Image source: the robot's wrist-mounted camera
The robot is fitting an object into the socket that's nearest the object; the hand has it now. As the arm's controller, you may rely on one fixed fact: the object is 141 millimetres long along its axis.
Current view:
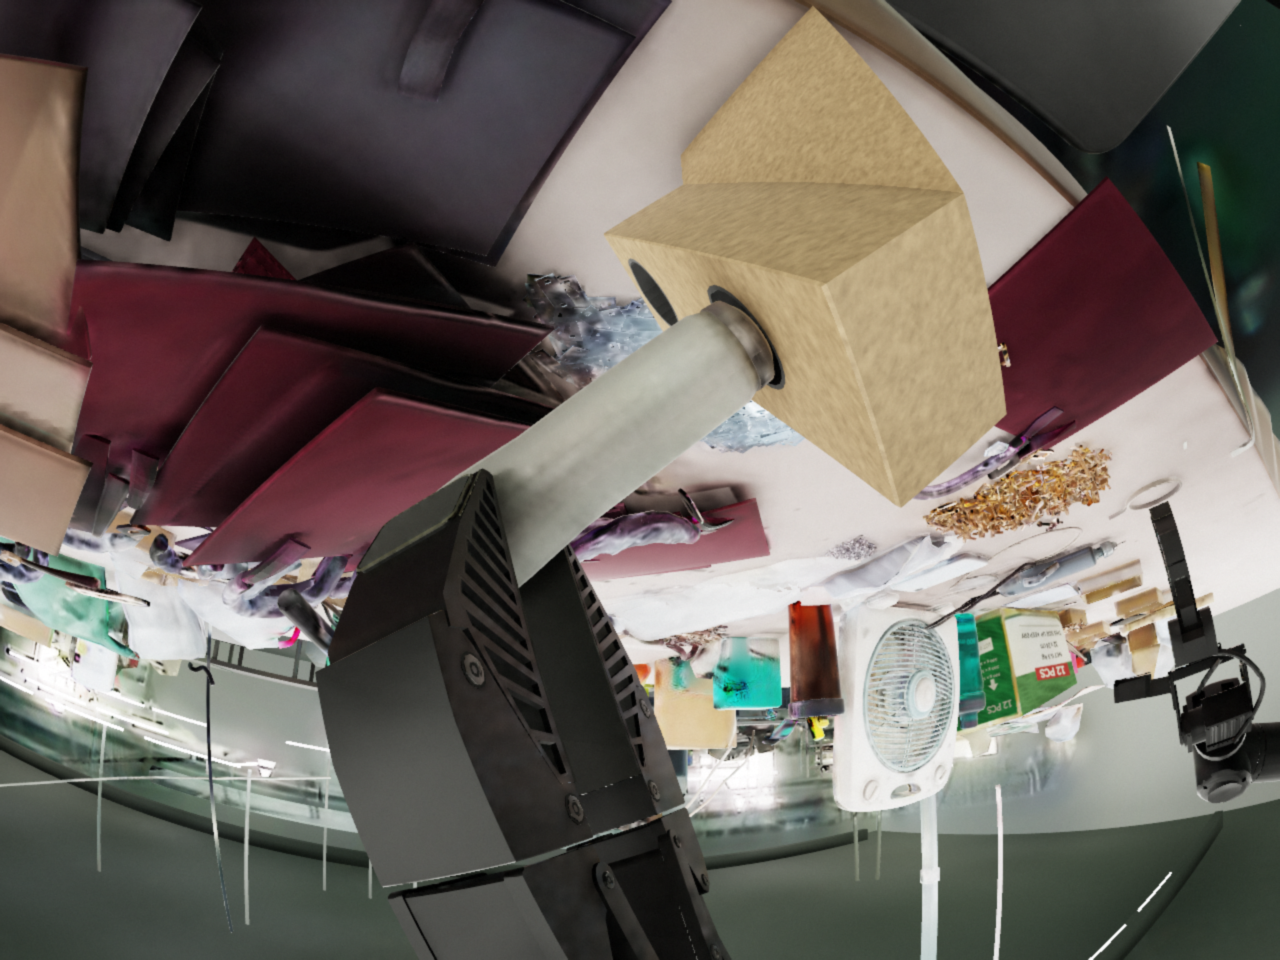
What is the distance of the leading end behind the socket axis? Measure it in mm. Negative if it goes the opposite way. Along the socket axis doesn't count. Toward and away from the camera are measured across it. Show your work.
Leading end at (751, 335), socket at (745, 338)
Gap along the axis ≈ 1.0 mm
Pushed straight in, it lands at (754, 332)
Its miss has a component of 10.7 px toward the viewer
Scale that way ≈ 1.19 px/mm
Offset = 10.7 / 1.19 = 9.0 mm
Answer: -9.0

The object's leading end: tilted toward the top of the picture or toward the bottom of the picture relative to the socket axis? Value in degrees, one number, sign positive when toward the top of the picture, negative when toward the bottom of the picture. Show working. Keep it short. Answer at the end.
Leading end at (751, 335)
50 mm back along its center line: (581, 459)
If it were straight, that would be at (579, 456)
The difference has a component of 3.3 px toward the bottom of the picture
At about 4.3 px/mm, that's 3.3 / 4.3 = 0.8 mm
Its back end leans asin(0.8 / 50) = 1° that way, so its leading end points toward the top of the picture
Answer: 1

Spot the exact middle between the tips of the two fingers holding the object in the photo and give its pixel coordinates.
(481, 529)

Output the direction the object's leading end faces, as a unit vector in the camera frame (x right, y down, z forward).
[0.80, -0.60, -0.01]

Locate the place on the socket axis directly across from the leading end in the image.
(741, 340)
